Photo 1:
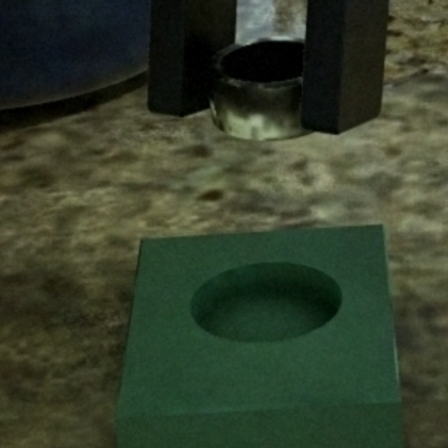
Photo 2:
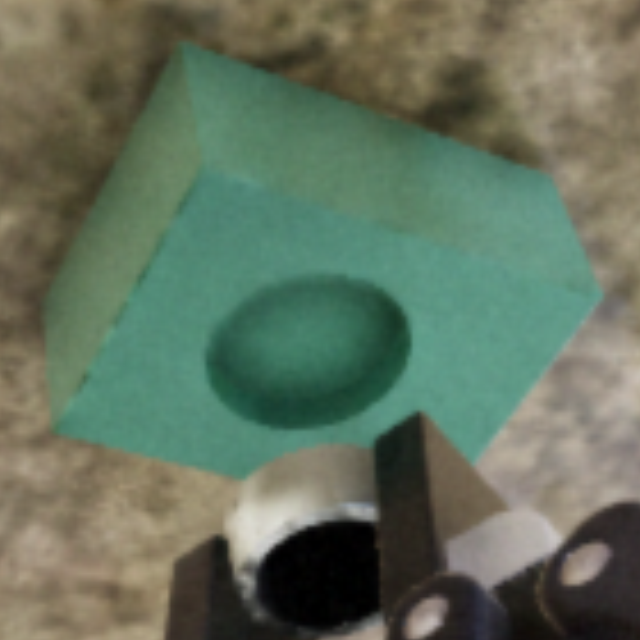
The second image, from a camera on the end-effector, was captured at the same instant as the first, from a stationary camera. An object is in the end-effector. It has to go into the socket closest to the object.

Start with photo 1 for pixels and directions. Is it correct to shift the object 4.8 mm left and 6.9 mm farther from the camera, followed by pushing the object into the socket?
Not yet. That move goes the wrong way. Shift the object 4.8 mm left and 6.9 mm closer to the camera. Then slide it straight in.
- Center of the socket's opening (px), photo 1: [266, 301]
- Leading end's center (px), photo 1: [274, 114]
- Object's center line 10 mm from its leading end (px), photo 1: [271, 65]
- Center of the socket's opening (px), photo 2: [309, 354]
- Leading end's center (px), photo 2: [321, 511]
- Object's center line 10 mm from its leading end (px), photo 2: [333, 570]
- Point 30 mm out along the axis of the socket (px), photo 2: [344, 507]
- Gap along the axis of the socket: 36.7 mm
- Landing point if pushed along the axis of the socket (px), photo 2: [279, 320]
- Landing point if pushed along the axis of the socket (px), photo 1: [288, 280]
